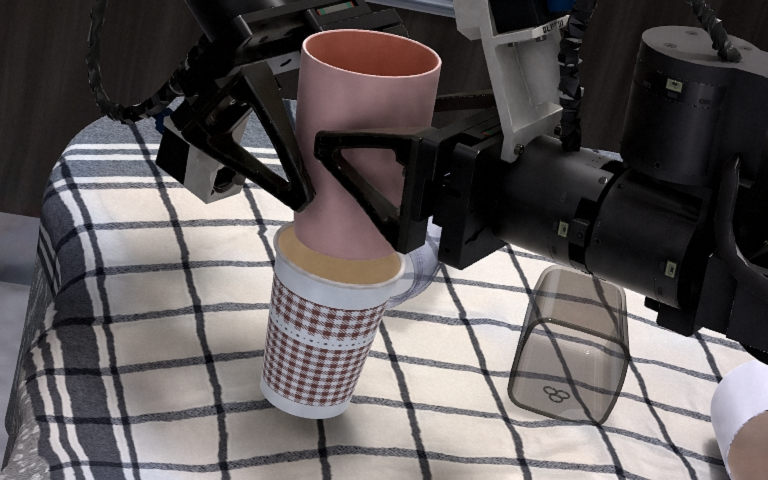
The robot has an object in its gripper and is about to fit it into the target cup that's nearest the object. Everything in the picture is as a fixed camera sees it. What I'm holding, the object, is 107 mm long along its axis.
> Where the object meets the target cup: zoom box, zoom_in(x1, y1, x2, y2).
zoom_in(150, 40, 510, 400)
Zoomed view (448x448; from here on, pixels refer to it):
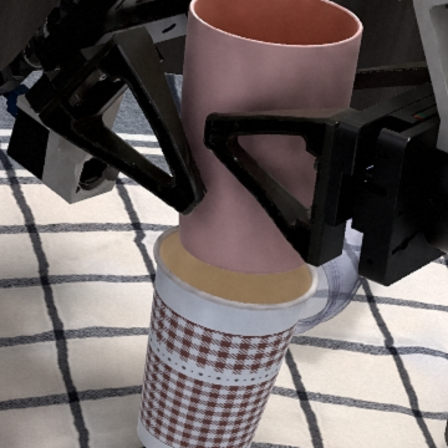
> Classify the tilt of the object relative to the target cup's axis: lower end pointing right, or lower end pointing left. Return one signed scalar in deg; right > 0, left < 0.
6
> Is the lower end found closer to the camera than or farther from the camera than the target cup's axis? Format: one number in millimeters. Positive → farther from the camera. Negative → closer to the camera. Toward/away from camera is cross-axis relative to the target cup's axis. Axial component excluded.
1.7
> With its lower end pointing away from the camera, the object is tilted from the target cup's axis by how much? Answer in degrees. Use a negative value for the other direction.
-3
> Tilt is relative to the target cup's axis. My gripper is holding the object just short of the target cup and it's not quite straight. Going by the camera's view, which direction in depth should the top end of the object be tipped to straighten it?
Toward the camera
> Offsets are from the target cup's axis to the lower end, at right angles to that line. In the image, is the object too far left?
No
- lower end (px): (245,246)
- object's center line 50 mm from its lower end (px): (259,140)
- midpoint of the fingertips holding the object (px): (258,108)
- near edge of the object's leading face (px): (238,274)
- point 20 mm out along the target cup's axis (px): (246,222)
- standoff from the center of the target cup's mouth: 7.5 mm
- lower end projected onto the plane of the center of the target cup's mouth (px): (242,261)
